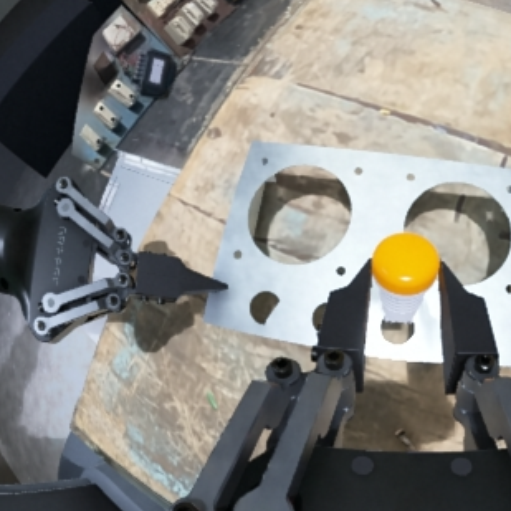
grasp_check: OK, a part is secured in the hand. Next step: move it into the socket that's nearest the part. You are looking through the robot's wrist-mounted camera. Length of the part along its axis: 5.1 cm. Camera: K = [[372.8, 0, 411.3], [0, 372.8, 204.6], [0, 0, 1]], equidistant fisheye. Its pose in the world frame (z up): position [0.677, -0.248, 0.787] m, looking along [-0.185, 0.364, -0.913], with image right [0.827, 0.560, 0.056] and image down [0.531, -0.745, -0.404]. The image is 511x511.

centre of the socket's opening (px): (397, 328)
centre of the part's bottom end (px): (399, 314)
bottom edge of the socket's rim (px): (397, 346)
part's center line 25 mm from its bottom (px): (402, 287)
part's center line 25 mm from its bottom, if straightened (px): (400, 307)
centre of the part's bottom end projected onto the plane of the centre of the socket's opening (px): (397, 321)
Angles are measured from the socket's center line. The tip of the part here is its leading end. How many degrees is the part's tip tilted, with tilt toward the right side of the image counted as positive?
-2°
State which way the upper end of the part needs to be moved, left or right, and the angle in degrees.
Left, 2 degrees
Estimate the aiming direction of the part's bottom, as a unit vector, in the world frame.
[0.17, -0.32, -0.93]
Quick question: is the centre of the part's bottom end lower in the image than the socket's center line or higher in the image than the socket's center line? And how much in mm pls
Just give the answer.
4.0 mm higher
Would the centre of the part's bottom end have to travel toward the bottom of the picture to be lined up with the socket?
yes
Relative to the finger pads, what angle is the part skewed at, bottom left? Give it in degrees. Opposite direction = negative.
0
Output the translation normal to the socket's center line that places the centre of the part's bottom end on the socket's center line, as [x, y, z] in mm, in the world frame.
[2.1, -3.4, 0.0]
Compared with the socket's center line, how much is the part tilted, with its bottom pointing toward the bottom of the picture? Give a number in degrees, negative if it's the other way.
21
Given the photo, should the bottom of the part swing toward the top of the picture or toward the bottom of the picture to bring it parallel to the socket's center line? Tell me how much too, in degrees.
21 degrees up
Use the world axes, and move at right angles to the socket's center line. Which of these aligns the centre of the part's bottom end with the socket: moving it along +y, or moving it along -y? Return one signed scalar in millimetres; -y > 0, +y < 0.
3.4
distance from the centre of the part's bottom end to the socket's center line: 4.0 mm
